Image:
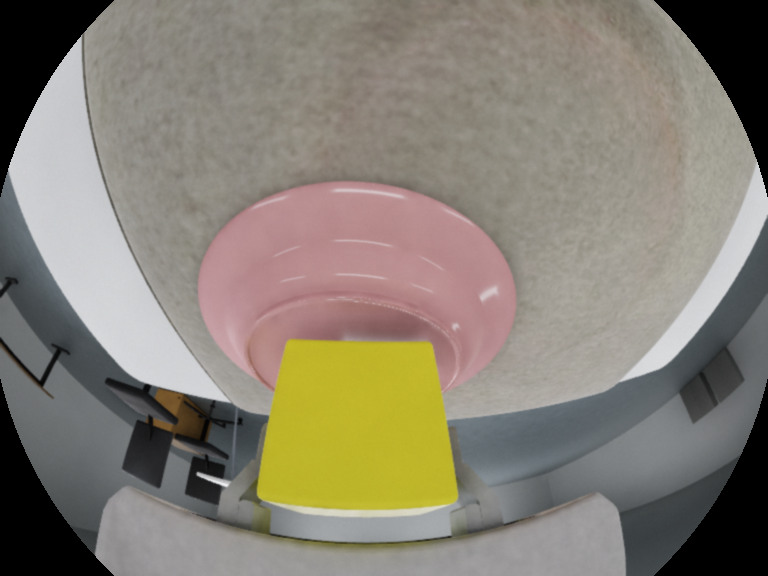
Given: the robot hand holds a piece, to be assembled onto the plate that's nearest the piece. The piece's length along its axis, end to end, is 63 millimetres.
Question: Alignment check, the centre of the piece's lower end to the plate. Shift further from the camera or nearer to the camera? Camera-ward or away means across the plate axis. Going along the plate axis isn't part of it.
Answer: Further
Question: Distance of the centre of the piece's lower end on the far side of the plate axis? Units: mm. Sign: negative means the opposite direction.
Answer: -20.1
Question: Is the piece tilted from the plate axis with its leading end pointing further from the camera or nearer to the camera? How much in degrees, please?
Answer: Further, 2°
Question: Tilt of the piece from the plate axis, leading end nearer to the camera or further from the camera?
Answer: Further
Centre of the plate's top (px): [351, 375]
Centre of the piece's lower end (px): [360, 378]
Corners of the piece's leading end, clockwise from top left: [286, 336], [432, 338], [412, 404], [309, 403]
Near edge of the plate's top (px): [353, 300]
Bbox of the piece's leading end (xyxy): [286, 336, 432, 404]
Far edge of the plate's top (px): [350, 413]
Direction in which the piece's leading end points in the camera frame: [-0.04, -0.64, 0.77]
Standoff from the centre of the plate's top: 13.3 mm
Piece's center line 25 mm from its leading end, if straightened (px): [358, 427]
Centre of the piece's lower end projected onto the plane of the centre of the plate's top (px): [360, 355]
